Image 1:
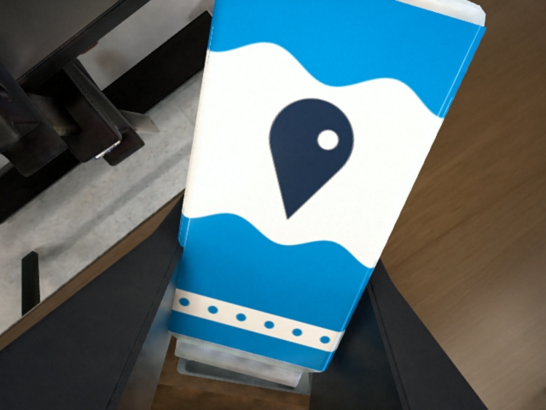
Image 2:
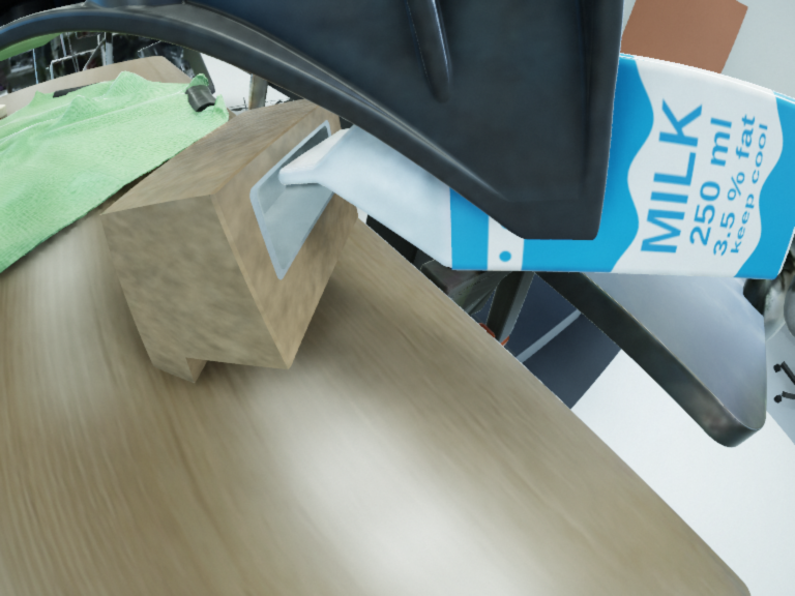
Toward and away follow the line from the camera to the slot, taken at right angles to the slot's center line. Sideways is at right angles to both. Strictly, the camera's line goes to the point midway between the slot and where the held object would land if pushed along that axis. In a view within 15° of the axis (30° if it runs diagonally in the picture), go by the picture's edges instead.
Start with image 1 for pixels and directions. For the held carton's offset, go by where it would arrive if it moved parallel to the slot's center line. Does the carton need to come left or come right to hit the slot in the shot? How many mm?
Right, 2.9 mm

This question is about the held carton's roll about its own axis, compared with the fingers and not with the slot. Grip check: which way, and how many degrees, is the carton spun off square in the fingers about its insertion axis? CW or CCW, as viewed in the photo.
CW 6°

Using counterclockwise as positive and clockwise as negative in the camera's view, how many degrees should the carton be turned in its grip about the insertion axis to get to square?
+6°

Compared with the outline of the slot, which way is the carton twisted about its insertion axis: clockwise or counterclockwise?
It's twisted clockwise.

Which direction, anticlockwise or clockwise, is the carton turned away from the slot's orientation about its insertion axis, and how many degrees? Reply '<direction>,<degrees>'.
clockwise,7

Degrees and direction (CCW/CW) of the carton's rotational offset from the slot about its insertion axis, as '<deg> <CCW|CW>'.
7 CW

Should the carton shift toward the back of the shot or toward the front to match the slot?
Toward the back
